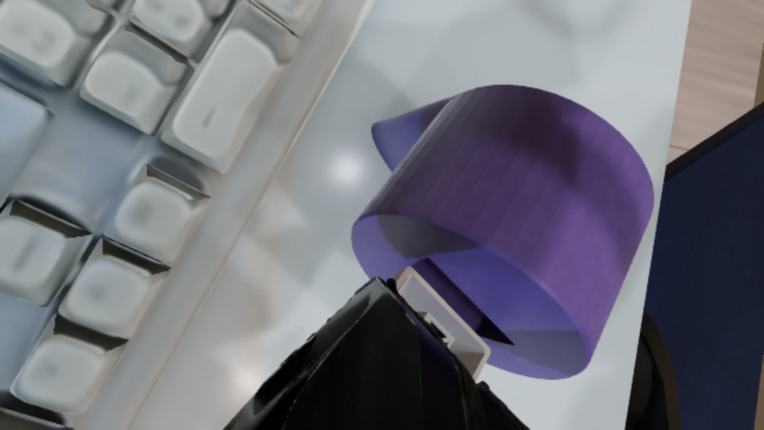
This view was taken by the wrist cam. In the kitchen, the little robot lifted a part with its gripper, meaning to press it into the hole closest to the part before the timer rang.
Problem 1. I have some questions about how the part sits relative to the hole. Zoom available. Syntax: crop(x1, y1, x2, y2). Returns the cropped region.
crop(330, 170, 590, 430)
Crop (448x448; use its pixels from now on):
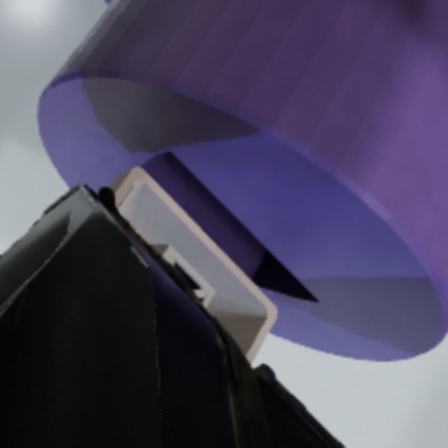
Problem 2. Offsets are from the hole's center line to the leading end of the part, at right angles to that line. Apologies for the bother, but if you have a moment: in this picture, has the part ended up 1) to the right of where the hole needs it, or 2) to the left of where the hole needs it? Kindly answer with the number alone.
2
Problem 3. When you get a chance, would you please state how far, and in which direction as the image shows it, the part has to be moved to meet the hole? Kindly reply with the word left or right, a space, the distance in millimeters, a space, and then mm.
right 2 mm
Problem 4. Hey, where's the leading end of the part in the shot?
(185, 239)
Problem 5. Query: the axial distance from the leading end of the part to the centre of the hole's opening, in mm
2 mm
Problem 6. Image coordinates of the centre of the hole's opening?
(219, 229)
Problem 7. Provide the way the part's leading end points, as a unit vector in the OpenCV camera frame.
[0.53, -0.70, 0.48]
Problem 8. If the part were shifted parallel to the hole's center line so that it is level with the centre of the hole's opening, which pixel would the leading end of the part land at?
(196, 222)
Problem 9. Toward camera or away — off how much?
2 mm away from the camera.
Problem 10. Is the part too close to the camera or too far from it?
Too far
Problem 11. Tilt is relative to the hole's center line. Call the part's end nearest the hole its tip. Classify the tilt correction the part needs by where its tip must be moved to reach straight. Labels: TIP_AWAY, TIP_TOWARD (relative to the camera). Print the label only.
TIP_TOWARD
